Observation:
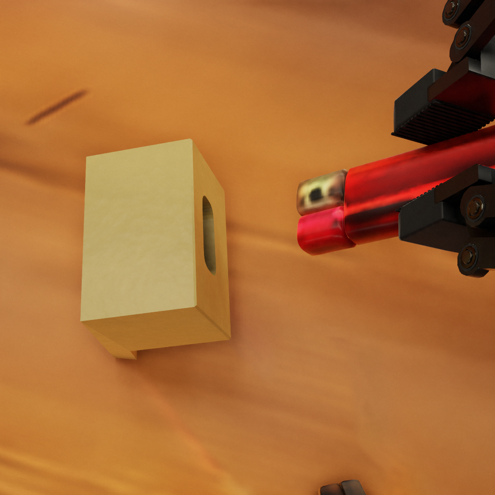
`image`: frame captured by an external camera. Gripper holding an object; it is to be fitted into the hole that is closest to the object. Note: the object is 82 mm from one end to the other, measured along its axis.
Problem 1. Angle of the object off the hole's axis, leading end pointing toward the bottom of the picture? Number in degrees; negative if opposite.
+5
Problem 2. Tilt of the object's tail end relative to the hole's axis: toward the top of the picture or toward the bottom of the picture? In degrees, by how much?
up, 5°
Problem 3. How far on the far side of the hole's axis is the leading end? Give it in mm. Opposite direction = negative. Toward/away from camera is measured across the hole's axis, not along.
0
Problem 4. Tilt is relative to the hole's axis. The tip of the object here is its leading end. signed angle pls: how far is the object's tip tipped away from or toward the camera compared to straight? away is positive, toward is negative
+26°
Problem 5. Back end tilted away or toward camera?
toward
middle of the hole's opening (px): [209, 235]
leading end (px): [303, 219]
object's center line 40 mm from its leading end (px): [433, 185]
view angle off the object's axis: 57°
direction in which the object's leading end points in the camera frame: [-0.77, 0.19, 0.61]
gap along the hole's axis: 28 mm
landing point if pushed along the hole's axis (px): [208, 233]
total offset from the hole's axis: 1 mm
